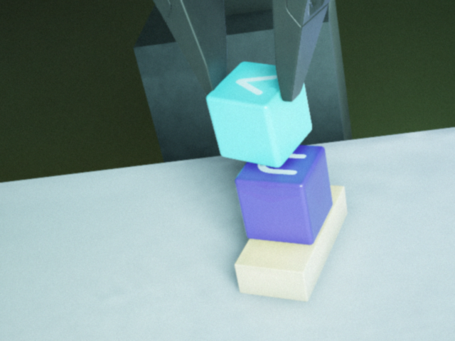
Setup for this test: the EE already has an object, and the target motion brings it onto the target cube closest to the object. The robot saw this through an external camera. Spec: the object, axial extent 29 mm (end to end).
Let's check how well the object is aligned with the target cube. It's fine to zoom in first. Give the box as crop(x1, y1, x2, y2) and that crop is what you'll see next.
crop(190, 20, 380, 210)
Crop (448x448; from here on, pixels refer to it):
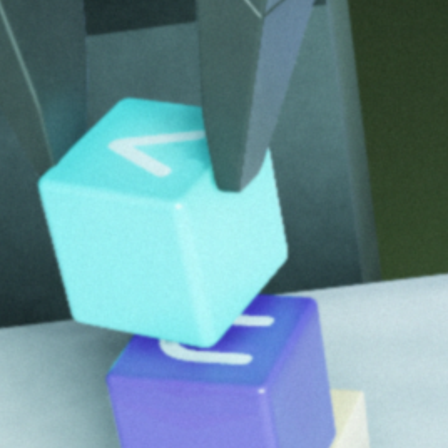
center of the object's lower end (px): (181, 290)
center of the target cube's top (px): (211, 335)
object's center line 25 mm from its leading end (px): (154, 169)
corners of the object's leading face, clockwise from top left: (153, 232), (293, 256), (212, 353), (68, 324)
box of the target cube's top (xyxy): [100, 286, 320, 389]
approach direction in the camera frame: [0.19, 0.84, 0.52]
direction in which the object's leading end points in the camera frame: [0.21, 0.79, 0.58]
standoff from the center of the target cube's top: 1.9 mm
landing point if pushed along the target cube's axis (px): (183, 299)
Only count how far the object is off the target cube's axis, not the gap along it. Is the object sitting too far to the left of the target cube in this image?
Yes
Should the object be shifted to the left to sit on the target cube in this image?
No
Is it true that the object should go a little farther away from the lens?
No
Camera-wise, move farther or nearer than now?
Nearer
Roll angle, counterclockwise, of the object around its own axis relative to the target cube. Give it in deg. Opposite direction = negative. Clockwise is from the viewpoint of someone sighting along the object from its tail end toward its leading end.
-11
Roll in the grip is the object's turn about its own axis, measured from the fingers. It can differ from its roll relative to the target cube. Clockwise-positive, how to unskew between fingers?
-8°
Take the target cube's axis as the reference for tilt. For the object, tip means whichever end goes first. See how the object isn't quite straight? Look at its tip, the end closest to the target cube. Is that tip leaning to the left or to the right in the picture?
Right
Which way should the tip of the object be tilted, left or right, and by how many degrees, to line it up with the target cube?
Left, 2 degrees
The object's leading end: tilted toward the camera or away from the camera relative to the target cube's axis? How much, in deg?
away, 4°
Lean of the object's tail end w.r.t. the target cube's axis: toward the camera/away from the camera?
toward
